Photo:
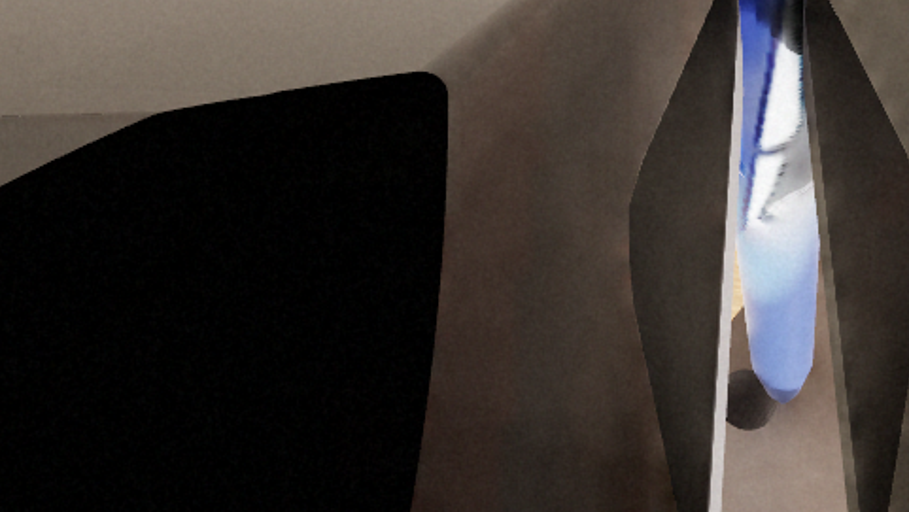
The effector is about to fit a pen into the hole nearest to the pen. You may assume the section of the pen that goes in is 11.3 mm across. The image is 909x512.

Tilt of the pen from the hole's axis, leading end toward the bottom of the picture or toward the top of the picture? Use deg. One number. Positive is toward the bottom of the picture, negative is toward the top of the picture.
-2
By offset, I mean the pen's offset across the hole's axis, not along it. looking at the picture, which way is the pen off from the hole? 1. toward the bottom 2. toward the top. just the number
2
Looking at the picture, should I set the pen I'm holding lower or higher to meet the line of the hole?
lower
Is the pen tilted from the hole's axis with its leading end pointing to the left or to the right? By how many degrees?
15 degrees right
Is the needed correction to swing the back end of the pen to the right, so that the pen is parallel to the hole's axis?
yes
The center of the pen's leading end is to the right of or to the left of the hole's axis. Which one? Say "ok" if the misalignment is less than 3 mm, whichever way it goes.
right
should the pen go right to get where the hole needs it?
no
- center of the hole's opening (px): (747, 399)
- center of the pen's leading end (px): (783, 397)
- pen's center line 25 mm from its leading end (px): (781, 349)
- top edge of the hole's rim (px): (748, 369)
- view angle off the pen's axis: 19 degrees
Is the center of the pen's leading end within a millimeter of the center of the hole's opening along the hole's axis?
yes
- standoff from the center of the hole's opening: 0.5 mm
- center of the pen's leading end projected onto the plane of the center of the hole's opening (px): (783, 398)
